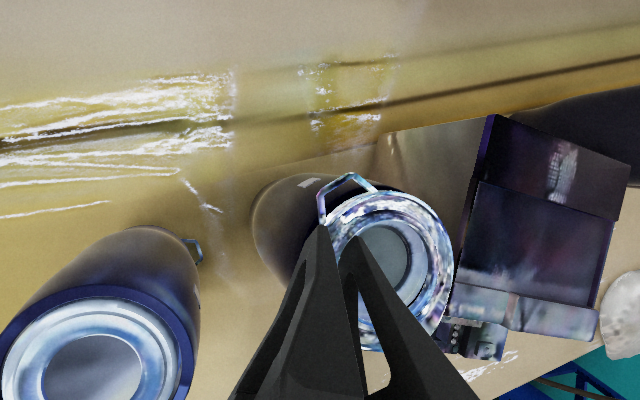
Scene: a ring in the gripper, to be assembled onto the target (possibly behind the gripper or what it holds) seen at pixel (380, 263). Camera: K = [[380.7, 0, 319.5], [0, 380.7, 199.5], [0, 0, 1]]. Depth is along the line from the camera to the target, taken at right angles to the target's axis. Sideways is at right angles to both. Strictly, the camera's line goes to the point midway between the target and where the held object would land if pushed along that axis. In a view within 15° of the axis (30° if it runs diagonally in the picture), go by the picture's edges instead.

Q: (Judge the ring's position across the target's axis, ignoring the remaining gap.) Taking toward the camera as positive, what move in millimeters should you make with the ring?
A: -5.5 mm
